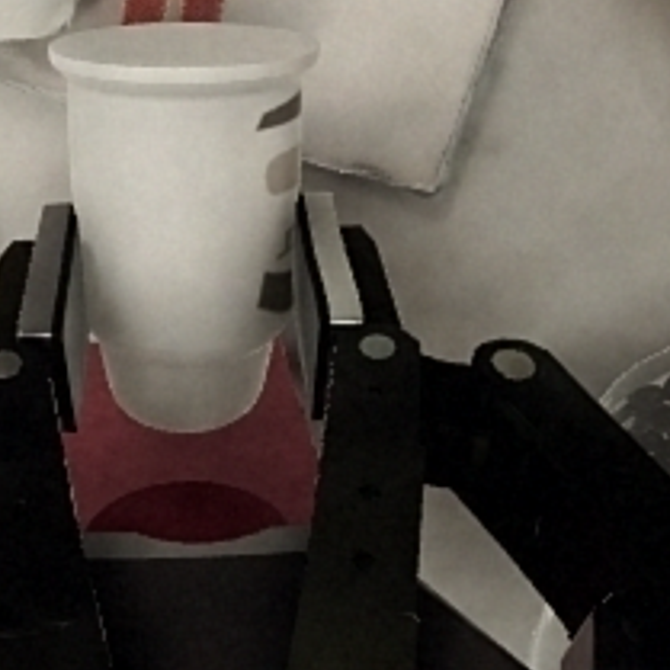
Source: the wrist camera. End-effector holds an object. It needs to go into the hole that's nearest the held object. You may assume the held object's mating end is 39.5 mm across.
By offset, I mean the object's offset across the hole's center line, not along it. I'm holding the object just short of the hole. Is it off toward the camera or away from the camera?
It's off away from the camera.
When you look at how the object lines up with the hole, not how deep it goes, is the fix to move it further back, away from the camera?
No
